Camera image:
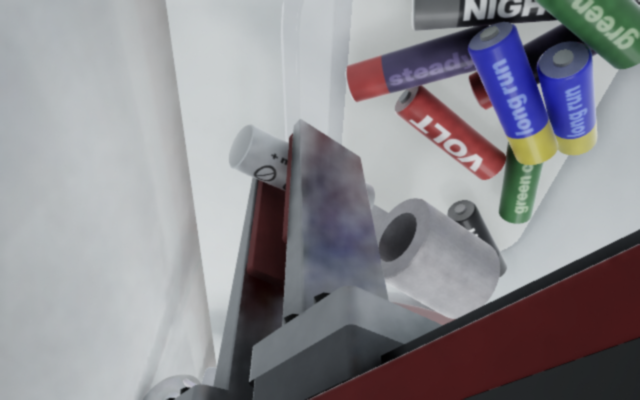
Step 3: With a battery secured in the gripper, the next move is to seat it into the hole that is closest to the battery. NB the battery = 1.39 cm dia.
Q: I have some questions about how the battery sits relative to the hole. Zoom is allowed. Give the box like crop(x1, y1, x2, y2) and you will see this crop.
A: crop(230, 80, 480, 330)
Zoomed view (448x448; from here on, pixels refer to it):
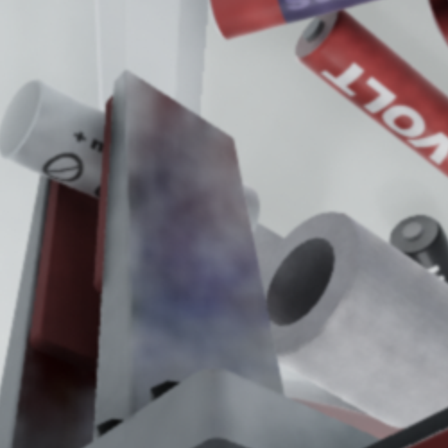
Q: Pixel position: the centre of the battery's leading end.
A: x=242, y=221
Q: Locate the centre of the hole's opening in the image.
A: x=298, y=281
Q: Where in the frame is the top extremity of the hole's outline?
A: x=325, y=239
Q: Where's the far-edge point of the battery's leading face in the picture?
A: x=225, y=212
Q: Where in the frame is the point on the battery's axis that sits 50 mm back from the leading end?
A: x=17, y=117
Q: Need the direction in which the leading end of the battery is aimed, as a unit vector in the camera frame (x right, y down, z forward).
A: [0.78, 0.34, 0.53]
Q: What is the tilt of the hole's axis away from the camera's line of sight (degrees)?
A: 59 deg
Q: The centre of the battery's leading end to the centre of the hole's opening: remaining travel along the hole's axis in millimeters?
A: 16 mm
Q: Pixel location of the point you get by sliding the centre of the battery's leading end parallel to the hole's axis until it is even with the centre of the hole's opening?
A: x=304, y=260
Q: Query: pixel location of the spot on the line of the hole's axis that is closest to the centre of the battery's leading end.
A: x=235, y=241
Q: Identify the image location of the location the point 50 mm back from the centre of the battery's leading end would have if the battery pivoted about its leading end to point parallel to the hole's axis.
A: x=21, y=80
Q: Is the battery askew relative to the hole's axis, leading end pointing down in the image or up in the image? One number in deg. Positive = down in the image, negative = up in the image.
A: -6
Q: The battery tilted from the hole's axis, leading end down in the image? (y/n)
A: no
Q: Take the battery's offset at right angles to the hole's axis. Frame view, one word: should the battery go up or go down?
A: down
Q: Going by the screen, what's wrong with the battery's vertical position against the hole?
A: It's high
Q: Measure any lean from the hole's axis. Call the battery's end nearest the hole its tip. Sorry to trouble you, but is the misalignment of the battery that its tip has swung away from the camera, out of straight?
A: Yes
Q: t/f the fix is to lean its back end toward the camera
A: false
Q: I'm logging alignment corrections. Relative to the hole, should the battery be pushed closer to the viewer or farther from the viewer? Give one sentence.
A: It should be pushed closer to the viewer.
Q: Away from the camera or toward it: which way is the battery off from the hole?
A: away
